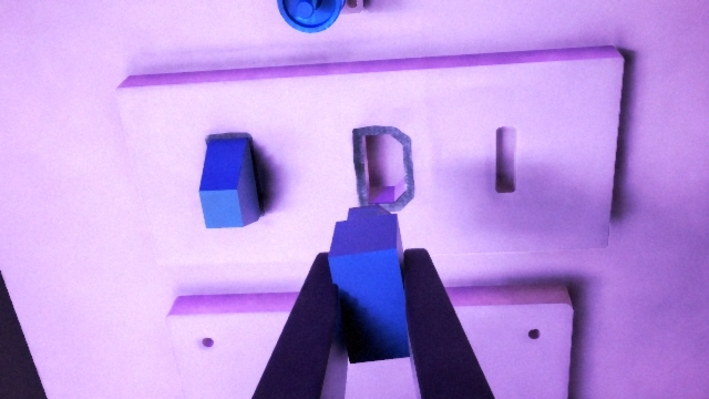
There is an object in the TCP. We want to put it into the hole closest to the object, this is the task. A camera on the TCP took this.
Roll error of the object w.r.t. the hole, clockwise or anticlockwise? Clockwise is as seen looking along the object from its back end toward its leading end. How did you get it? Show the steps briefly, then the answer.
Across its leading end, its midline runs from (356, 247) to (398, 242)
Matched to the hole, that would run from (356, 246) to (398, 244)
So it's rolled about 5° anticlockwise
=> Anticlockwise

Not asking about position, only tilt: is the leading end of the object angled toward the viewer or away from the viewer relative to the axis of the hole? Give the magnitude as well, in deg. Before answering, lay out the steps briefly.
If it were straight, the object would be seen about 31° from end-on
It's seen about 25° from end-on
Its back end leans 31 - 25 = 6° toward the viewer, so its leading end points away from the viewer
=> 6 degrees away

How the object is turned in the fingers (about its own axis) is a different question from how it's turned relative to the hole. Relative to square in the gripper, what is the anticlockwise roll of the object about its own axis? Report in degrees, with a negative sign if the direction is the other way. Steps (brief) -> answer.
Across its leading end, its midline runs from (356, 247) to (398, 242)
Square in the fingers, that would run from (356, 246) to (398, 244)
So it's rolled about 5° anticlockwise
=> 5

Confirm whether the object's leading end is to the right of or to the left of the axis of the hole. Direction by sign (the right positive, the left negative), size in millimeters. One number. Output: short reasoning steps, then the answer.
Leading end at (377, 245), hole at (384, 170)
Gap along the axis ≈ 34.3 mm
Pushed straight in, it lands at (382, 171)
Its miss has a component of 1.7 px to the left
Scale that way ≈ 4.14 px/mm
Offset = 1.7 / 4.14 = 0.4 mm
=> -0.4
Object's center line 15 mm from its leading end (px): (374, 279)
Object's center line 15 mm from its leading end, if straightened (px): (374, 288)
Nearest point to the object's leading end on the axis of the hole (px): (379, 243)
